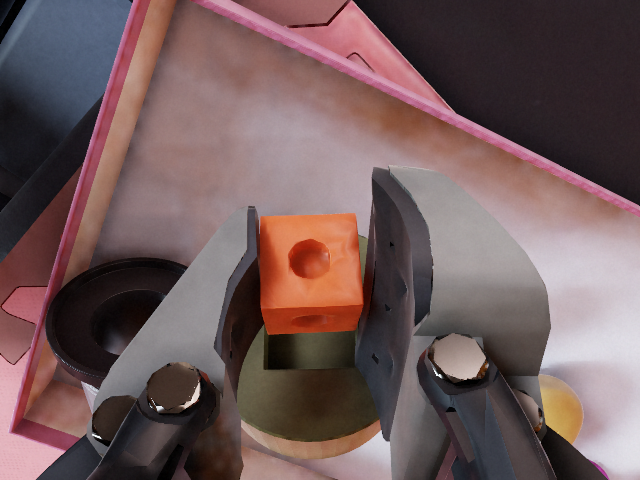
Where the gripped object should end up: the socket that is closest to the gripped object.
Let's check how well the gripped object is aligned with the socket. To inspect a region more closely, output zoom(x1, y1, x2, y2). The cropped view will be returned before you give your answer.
zoom(230, 210, 430, 410)
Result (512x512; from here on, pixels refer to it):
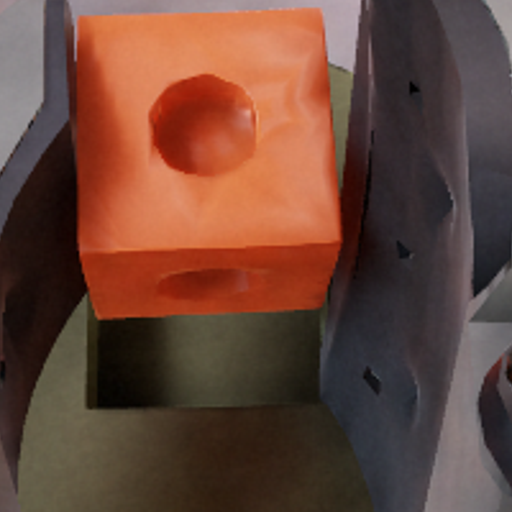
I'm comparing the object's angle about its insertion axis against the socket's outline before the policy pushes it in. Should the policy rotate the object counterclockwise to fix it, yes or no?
No.
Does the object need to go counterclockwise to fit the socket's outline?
No
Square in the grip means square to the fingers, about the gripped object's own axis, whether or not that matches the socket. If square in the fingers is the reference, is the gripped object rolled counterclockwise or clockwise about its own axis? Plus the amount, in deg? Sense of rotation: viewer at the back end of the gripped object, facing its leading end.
1 degree counterclockwise
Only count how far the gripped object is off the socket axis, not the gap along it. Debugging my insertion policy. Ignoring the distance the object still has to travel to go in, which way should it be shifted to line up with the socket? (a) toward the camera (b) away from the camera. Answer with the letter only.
a
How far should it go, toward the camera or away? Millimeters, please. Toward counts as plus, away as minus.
+2.4 mm
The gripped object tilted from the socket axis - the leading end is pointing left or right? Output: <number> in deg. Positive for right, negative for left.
-1
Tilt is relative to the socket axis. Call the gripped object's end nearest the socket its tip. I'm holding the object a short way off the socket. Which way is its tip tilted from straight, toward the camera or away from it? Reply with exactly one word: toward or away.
away
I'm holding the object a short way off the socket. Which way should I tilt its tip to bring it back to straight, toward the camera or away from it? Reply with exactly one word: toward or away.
toward
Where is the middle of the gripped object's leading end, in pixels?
(204, 207)
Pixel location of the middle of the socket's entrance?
(207, 288)
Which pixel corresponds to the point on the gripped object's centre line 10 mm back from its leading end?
(205, 168)
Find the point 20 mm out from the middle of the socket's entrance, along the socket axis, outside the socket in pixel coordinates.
(203, 208)
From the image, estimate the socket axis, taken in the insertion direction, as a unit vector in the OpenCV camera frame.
[0.00, 0.47, 0.88]
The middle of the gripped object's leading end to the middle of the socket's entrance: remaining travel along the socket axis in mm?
14.8 mm
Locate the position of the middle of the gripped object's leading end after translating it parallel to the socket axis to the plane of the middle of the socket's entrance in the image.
(207, 265)
